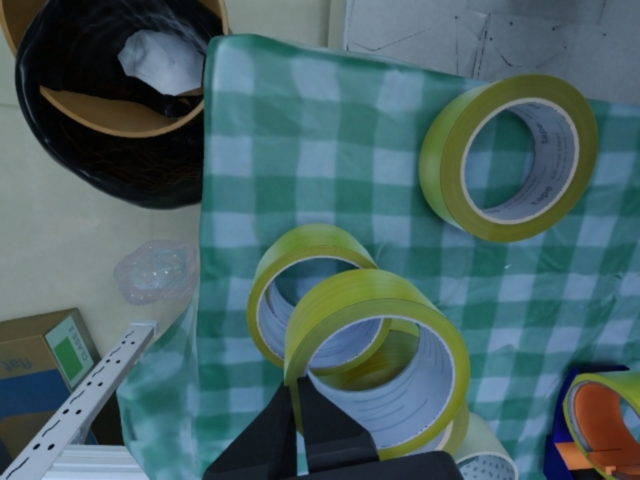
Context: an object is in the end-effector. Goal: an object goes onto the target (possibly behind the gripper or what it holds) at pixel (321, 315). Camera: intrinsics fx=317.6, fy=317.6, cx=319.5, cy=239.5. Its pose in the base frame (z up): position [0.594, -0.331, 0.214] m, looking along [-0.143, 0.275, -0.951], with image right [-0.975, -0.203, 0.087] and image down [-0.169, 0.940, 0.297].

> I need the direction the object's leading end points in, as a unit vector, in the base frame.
[0.00, 0.05, -1.00]
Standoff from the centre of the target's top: 8 mm

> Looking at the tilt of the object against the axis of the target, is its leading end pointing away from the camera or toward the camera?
Away

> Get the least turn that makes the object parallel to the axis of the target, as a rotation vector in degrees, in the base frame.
[-3, 0, 0]

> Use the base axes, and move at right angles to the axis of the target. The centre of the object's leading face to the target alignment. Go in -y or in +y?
-y
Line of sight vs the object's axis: 34°
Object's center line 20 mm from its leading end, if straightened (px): (368, 361)

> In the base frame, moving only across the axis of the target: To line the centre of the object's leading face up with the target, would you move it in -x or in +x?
+x

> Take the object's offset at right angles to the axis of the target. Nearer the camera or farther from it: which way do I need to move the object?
Nearer the camera.

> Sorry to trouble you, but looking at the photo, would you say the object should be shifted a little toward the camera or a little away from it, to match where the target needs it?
toward
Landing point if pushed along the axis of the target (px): (358, 332)
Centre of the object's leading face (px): (360, 339)
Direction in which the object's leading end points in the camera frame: [-0.10, -0.25, 0.96]

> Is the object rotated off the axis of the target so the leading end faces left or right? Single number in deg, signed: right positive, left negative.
-1
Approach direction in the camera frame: [-0.09, -0.30, 0.95]
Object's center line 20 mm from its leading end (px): (369, 359)
